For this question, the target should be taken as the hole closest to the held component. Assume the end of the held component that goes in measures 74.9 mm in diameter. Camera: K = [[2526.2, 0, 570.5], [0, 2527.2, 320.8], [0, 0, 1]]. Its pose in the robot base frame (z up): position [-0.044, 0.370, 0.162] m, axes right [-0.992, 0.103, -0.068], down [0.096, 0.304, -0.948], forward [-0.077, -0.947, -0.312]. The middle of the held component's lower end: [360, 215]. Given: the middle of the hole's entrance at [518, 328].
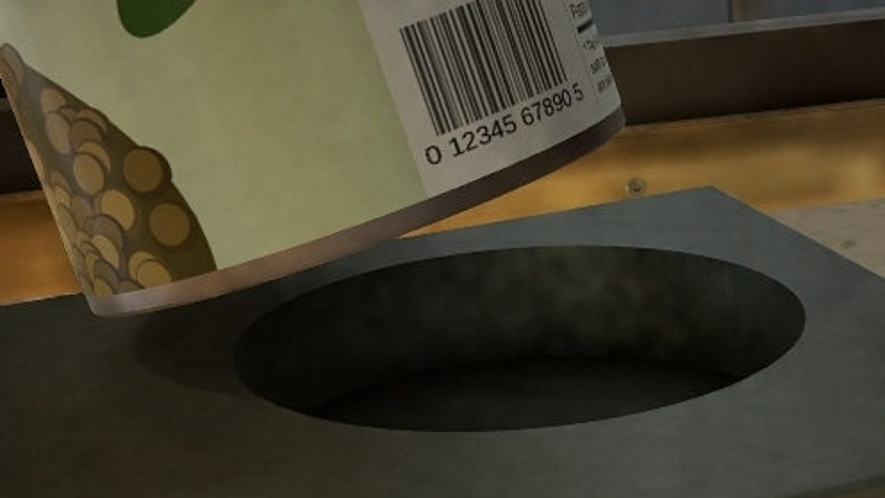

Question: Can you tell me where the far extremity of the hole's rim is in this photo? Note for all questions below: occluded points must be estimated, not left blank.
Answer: [504, 248]
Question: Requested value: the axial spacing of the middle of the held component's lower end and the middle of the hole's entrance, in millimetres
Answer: 15.3
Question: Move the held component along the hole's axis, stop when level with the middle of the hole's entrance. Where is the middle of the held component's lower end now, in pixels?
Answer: [371, 324]
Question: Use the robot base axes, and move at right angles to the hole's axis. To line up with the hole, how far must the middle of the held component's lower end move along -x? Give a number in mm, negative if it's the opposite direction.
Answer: 19.2
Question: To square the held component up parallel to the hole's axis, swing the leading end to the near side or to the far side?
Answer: Far side
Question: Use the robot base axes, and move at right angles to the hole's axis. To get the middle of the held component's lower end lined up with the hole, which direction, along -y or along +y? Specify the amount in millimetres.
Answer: 7.9 mm +y
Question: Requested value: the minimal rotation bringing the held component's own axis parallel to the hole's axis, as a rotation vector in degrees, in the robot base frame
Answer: [-9, -14, 0]
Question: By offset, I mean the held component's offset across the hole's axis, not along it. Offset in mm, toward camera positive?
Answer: -7.3 mm
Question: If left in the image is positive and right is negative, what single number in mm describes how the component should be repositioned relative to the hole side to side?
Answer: -19.4 mm
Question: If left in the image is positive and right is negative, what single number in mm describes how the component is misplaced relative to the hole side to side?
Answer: +19.4 mm
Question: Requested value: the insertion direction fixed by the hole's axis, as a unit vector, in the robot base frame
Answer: [0.00, 0.00, -1.00]
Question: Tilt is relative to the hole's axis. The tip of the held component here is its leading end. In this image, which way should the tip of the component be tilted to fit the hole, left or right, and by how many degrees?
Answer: Left, 15 degrees
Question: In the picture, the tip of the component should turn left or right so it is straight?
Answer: left
